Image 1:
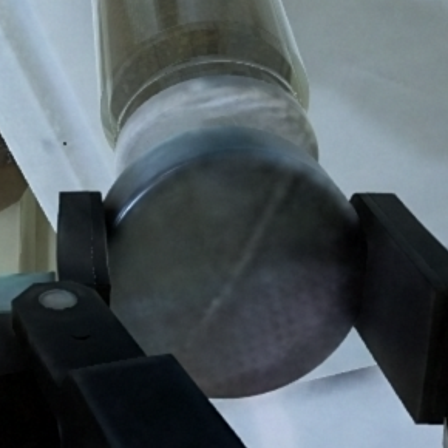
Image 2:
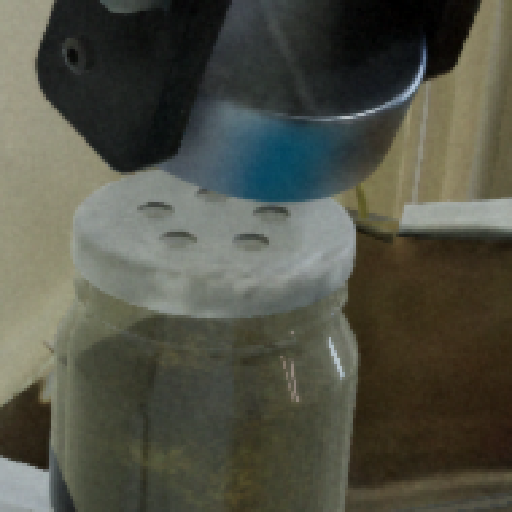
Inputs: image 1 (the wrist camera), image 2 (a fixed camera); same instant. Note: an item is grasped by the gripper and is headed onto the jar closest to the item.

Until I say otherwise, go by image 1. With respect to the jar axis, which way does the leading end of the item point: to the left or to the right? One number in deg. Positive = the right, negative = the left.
-5
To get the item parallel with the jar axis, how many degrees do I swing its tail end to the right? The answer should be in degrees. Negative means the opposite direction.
-5
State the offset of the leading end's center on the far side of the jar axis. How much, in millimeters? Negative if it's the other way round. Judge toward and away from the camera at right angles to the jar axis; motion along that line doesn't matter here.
0
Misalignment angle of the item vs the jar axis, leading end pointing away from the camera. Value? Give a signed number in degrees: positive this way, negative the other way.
+21
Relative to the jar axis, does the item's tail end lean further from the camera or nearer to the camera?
nearer
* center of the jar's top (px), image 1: [217, 173]
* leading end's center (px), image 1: [218, 245]
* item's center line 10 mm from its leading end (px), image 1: [229, 270]
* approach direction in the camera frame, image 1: [-0.03, -0.64, 0.76]
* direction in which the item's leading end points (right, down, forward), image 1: [-0.03, -0.31, 0.95]
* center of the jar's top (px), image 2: [214, 219]
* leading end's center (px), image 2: [231, 90]
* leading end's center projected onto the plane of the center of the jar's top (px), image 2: [222, 214]
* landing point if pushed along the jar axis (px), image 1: [205, 176]
